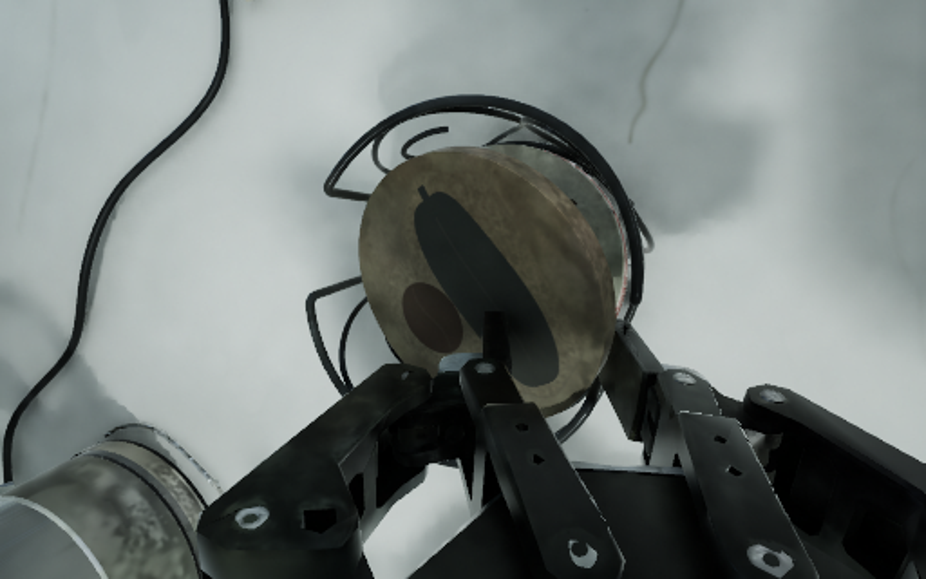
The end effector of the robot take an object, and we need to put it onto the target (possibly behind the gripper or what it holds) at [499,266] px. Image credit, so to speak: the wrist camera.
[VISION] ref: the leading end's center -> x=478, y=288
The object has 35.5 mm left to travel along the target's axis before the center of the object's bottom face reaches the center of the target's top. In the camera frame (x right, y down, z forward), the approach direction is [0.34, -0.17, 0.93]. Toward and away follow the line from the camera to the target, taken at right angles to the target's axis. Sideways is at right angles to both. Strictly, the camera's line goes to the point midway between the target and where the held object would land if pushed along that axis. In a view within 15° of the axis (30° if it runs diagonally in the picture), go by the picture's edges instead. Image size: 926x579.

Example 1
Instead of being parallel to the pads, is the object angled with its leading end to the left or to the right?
Right
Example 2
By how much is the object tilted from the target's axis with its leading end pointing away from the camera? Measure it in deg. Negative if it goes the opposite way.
-21.3
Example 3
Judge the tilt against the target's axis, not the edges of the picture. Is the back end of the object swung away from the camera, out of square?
Yes
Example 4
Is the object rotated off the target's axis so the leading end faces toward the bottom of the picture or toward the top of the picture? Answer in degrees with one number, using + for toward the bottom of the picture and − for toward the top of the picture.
-6.4
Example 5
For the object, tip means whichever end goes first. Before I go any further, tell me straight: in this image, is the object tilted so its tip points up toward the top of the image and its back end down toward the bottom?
Yes
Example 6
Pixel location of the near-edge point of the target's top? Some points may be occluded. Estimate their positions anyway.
x=611, y=210
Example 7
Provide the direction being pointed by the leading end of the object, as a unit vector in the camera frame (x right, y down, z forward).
[0.56, -0.40, 0.72]
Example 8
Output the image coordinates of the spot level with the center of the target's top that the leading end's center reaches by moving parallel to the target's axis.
x=505, y=274
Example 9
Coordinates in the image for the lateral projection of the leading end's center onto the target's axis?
x=472, y=278
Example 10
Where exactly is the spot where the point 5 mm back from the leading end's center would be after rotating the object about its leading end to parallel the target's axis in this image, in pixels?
x=474, y=291
